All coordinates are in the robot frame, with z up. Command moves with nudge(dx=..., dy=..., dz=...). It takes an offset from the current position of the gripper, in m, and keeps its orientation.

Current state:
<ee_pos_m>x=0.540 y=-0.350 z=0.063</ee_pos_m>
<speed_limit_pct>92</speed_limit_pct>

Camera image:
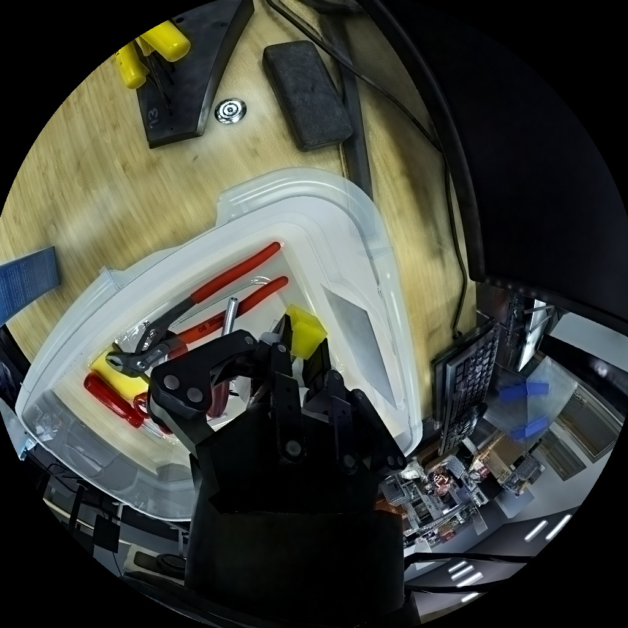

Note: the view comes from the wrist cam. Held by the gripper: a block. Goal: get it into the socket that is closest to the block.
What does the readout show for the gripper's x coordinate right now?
0.540
